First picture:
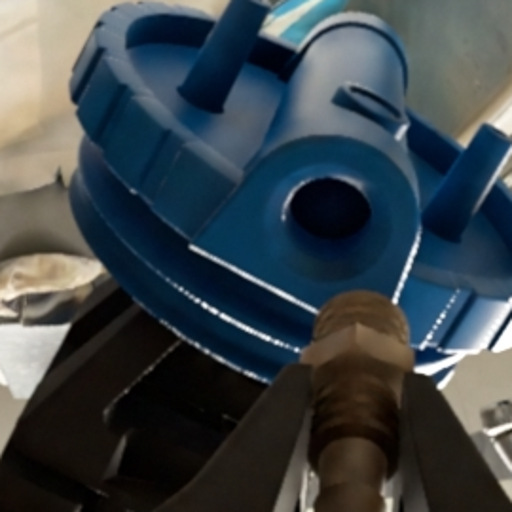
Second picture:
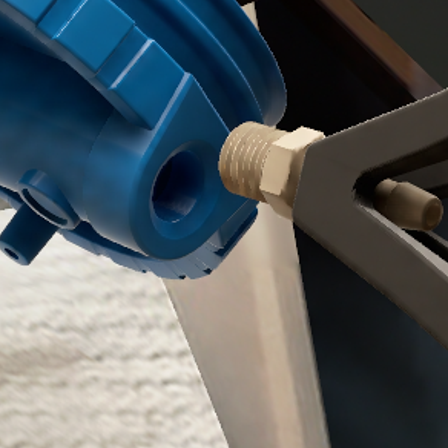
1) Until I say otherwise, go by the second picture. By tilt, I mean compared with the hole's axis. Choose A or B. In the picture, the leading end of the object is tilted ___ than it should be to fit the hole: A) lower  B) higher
A

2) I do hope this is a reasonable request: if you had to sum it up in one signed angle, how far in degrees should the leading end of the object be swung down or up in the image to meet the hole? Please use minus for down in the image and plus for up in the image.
+4°

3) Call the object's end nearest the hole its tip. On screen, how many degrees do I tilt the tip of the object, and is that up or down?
4°, up

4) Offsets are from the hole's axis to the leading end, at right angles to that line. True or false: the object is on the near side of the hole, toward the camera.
True

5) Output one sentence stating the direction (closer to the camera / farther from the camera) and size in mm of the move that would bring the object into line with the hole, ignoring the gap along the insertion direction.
Move it 6 mm farther from the camera.

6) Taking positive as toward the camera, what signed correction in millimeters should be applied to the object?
-6 mm

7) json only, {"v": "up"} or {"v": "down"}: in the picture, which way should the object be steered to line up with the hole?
{"v": "down"}

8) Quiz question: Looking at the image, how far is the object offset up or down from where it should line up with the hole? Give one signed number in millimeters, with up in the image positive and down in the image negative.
+9 mm
